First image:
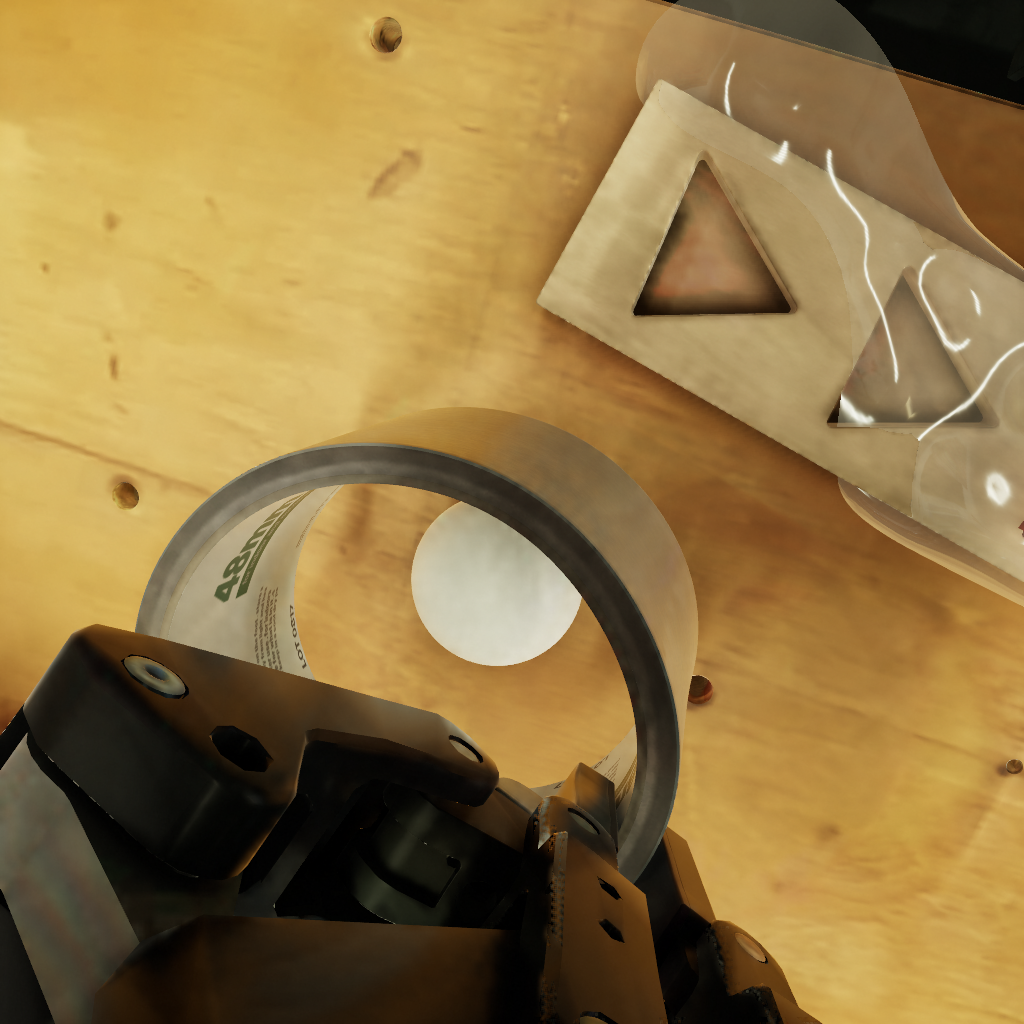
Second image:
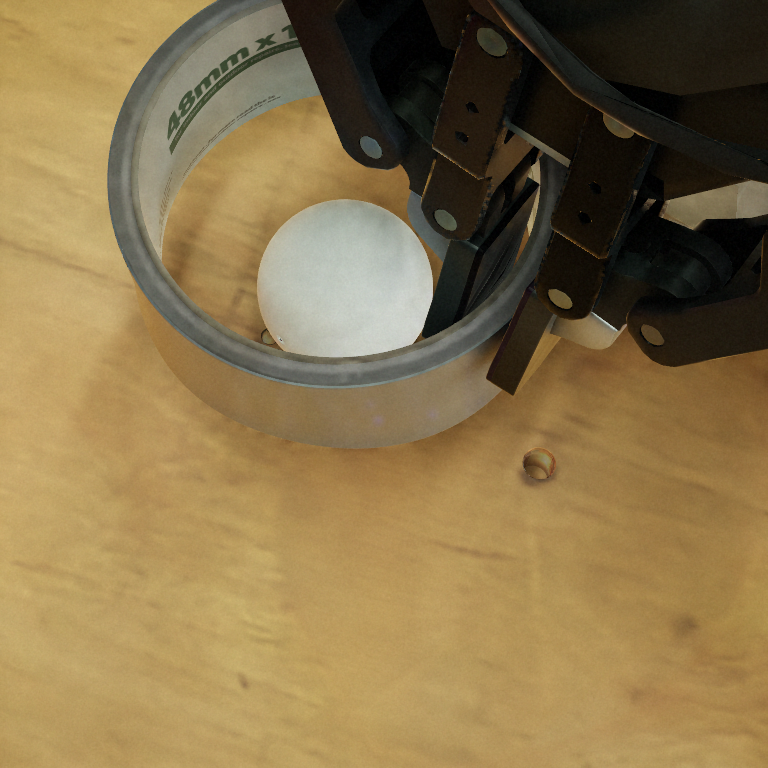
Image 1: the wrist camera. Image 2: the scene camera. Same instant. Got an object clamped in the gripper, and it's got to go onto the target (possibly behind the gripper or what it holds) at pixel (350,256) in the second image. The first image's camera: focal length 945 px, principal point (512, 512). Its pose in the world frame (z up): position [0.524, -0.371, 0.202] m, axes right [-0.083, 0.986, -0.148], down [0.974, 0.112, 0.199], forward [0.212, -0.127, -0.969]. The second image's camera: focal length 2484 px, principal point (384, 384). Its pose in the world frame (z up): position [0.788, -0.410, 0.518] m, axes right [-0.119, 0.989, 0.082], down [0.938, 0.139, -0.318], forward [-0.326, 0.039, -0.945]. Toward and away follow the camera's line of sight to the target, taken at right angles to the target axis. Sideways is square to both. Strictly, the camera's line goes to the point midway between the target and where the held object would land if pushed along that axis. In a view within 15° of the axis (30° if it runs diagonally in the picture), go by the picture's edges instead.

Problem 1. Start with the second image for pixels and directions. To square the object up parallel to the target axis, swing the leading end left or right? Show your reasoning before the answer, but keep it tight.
Leading end at (345, 251)
30 mm back along its center line: (340, 199)
If it were straight, that would be at (355, 197)
The difference has a component of 14.5 px left
At about 4.88 px/mm, that's 14.5 / 4.88 = 3.0 mm
Its back end leans asin(3.0 / 30) = 6° that way, so its leading end points right
Answer: Left
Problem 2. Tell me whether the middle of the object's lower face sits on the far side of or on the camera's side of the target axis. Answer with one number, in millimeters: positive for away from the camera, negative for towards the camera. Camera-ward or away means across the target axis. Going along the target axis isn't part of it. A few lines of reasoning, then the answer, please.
The second image: leading end at (345, 251), target at (350, 256)
The first image: leading end at (470, 617), target at (482, 603)
Let g be the gap along the axis, d the offset away from the second image's camera, and s the offset to the right in the second image
s ≈ -1.3 mm
In the second image it looks 0.8 mm out along the axis: 0.37 g + 0.93 d = 0.8
In the first image it looks 3.8 mm out along the axis: 0.34 g - 0.87 d - 0.36 s = 3.8
Solving: g = 5.9 mm, d = -1.5 mm
Answer: -1.5
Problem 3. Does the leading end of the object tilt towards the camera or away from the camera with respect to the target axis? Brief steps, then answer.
If it were straight, the object would be seen about 22° from end-on
It's seen about 21° from end-on
Its back end leans 22 - 21 = 1° towards the camera, so its leading end points away from the camera
Answer: Away
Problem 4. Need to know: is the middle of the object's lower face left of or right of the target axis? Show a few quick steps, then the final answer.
Leading end at (345, 251), target at (350, 256)
Gap along the axis ≈ 5.9 mm
Pushed straight on, it lands at (344, 261)
Its miss has a component of 5.7 px left
Scale that way ≈ 4.57 px/mm
Offset = 5.7 / 4.57 = 1.2 mm
Answer: Left
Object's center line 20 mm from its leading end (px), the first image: (439, 651)
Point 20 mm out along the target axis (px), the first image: (464, 633)
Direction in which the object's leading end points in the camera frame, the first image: [0.25, -0.21, 0.94]
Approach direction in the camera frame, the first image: [0.15, -0.20, 0.97]
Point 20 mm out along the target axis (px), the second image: (357, 221)
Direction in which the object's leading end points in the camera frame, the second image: [0.02, 0.30, 0.95]
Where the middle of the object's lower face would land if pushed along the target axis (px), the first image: (476, 609)
